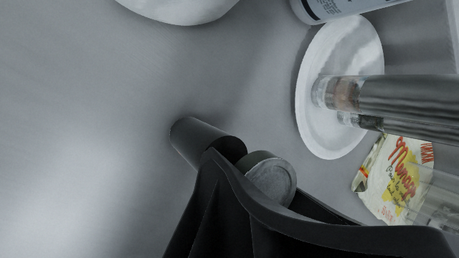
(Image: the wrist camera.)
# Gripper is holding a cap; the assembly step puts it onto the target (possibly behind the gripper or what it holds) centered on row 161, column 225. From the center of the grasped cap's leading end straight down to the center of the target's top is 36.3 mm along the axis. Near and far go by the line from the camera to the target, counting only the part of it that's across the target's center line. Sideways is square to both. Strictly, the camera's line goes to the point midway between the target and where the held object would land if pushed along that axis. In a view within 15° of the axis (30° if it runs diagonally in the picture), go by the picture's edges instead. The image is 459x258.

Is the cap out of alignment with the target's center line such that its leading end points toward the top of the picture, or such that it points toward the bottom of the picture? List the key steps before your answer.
Leading end at [255, 182]
10 mm back along its center line: [265, 191]
If it were straight, that would be at [266, 190]
The difference has a component of 1.2 px toward the bottom of the picture
At about 1.84 px/mm, that's 1.2 / 1.84 = 0.7 mm
Its tail end leans asin(0.7 / 10) = 4° that way, so its leading end points toward the top of the picture
So: Up
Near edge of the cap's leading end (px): [233, 166]
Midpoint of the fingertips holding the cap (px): [231, 158]
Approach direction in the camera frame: [-0.50, -0.21, 0.84]
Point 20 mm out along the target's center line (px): [240, 172]
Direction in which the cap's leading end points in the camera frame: [-0.44, -0.24, 0.86]
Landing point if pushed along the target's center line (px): [225, 161]
